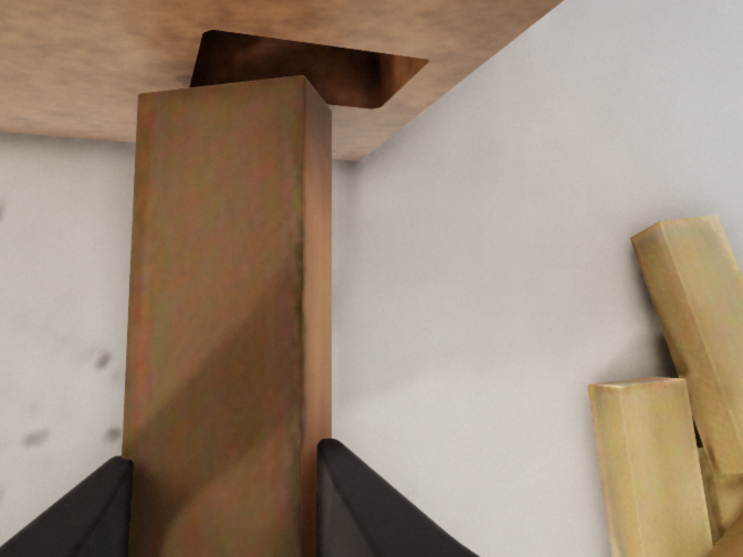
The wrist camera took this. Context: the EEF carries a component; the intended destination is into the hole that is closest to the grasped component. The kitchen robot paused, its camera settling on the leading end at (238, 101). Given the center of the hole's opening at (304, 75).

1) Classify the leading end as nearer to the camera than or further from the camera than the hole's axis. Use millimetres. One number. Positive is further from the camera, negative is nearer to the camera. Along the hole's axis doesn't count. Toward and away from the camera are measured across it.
-0.1

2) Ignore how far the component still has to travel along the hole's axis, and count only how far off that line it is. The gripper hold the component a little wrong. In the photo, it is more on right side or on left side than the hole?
Left side

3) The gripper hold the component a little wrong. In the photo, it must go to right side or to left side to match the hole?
Right side

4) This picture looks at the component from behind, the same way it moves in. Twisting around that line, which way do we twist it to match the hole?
Clockwise.

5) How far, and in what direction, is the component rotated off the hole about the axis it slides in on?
32.3 degrees counterclockwise

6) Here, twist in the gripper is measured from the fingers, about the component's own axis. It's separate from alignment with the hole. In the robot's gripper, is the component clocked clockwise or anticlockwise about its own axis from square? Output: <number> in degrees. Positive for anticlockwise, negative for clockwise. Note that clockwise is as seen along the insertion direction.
22.8

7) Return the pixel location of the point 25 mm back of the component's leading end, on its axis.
(235, 290)

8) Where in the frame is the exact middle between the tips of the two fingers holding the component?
(224, 491)

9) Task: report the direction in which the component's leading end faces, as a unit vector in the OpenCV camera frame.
[-0.01, -0.99, 0.16]

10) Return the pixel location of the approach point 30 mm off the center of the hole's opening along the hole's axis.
(304, 298)

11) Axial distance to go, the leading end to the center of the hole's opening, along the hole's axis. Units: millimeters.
4.0 mm

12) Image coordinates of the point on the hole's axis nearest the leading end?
(304, 103)

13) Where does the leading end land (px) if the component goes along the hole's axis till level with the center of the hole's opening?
(238, 72)
